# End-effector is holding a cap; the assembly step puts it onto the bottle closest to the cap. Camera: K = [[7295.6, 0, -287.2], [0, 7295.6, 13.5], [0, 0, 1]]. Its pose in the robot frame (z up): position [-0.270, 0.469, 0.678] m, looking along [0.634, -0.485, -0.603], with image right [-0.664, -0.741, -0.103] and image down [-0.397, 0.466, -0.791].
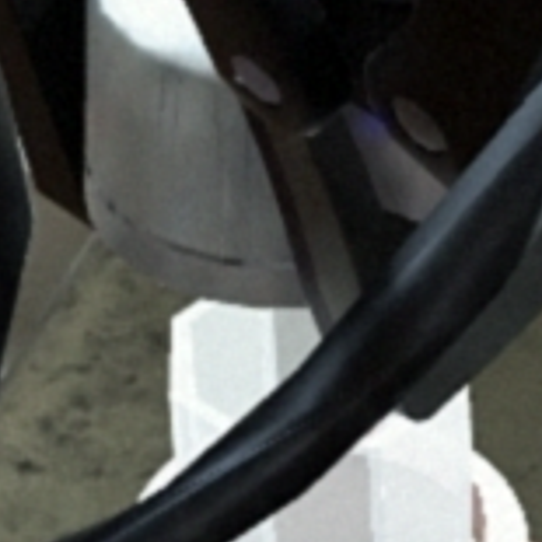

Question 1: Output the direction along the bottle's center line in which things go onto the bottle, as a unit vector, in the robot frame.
[0.00, 0.00, -1.00]

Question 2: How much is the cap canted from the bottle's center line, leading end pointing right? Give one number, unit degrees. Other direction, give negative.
-4

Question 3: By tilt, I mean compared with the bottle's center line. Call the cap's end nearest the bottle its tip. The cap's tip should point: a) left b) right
b

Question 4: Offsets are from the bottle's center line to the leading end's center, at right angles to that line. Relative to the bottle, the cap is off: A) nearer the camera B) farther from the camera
B

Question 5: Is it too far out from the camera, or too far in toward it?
Too far out from the camera, 9.2 mm.

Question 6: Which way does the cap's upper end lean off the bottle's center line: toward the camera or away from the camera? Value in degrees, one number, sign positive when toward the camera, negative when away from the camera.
-4

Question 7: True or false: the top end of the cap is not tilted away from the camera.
False

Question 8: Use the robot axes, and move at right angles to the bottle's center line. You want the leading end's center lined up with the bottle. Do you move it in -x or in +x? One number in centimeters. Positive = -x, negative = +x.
0.82

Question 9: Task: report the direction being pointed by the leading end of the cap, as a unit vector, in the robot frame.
[0.00, 0.10, -0.99]

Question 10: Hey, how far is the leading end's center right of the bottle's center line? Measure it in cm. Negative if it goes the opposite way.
-0.21

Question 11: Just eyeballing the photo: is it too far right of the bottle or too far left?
It's too far left.
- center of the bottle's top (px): (318, 351)
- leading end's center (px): (280, 196)
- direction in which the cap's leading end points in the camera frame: [0.03, 0.83, 0.55]
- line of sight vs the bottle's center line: 50°
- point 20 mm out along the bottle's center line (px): (305, 156)
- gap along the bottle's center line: 0.88 cm
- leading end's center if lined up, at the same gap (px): (312, 267)
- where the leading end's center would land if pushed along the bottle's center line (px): (286, 280)
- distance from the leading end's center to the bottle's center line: 0.94 cm
